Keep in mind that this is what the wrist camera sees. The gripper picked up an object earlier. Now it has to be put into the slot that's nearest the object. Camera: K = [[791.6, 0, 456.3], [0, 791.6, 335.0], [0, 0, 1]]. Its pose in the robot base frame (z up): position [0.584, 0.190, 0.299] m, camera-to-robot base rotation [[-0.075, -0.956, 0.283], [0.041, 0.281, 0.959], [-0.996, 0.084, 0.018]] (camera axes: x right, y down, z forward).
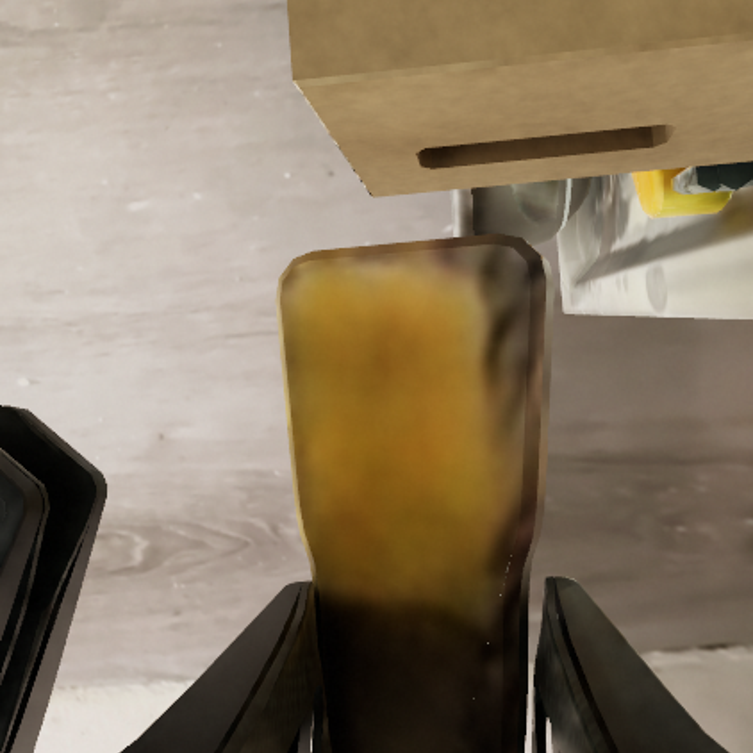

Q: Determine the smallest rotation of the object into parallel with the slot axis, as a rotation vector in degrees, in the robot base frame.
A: [0, -2, 0]
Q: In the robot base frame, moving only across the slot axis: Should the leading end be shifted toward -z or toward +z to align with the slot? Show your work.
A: Move to the right ≈ 19.4 mm, along [-0.01, -0.03, -1.00]
Move away from the viewer ≈ 19.1 mm, along [0.21, 0.98, -0.03]
z: 19.4 × -1.0 + 19.1 × -0.03 = -20.0 mm
=> -z
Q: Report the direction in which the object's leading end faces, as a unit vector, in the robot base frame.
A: [0.98, -0.21, -0.04]
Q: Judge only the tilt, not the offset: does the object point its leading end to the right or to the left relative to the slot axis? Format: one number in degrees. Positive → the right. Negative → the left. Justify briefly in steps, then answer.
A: Leading end at (408, 244)
50 mm back along its center line: (424, 657)
If it were straight, that would be at (440, 656)
The difference has a component of 16.0 px to the left
At about 8.32 px/mm, that's 16.0 / 8.32 = 1.9 mm
Its back end leans asin(1.9 / 50) = 2° that way, so its leading end points to the right
=> 2
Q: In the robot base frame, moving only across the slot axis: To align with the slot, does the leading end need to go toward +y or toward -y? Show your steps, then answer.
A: Move to the right ≈ 19.4 mm, along [-0.01, -0.03, -1.00]
Move away from the viewer ≈ 19.1 mm, along [0.21, 0.98, -0.03]
y: 19.4 × -0.03 + 19.1 × 0.98 = 18.1 mm
=> +y
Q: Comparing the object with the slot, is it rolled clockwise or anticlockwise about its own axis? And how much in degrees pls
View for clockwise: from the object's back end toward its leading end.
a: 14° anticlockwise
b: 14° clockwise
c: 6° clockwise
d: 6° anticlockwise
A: a
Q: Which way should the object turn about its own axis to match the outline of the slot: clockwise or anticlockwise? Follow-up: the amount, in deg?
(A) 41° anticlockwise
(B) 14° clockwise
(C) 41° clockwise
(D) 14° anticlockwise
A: B
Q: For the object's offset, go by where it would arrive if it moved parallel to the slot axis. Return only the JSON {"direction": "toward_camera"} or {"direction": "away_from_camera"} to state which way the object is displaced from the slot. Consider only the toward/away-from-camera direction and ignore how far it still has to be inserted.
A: {"direction": "toward_camera"}
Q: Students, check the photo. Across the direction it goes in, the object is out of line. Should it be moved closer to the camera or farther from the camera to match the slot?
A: Farther
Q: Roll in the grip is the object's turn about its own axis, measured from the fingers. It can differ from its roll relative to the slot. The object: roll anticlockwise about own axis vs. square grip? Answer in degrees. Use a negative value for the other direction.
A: 18
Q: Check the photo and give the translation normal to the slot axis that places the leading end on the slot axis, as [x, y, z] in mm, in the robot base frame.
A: [3.9, 18.1, -20.0]
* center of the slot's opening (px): (543, 147)
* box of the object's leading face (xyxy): [288, 228, 533, 259]
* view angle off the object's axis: 79°
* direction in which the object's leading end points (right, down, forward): [-0.04, -1.00, 0.07]
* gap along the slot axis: 16.5 mm
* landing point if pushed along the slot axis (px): (398, 116)
